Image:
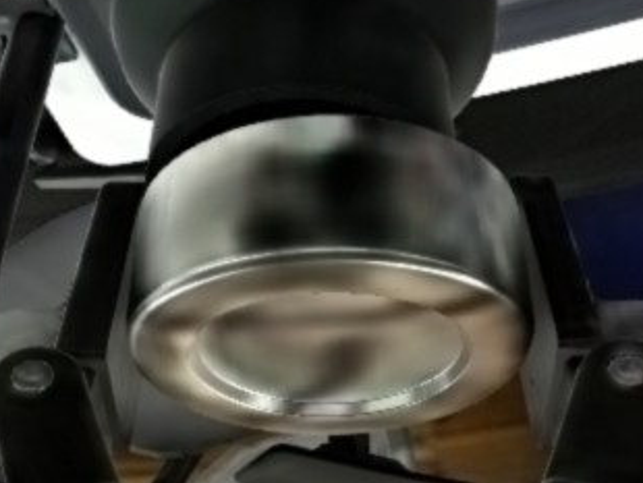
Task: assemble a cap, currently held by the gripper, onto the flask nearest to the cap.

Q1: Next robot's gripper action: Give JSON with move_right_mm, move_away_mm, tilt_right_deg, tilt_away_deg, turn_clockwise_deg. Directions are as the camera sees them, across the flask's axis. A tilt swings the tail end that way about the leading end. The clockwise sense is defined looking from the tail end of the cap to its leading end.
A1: {"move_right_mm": -3.9, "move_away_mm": -0.3, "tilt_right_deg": 0, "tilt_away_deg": -3, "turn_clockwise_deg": 0}
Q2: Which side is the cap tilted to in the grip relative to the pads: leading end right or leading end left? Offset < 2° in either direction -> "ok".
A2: ok
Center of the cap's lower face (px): x=328, y=232
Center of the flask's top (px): x=302, y=195
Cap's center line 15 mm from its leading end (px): x=329, y=319
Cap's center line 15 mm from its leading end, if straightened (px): x=329, y=316
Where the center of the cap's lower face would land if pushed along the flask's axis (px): x=328, y=196
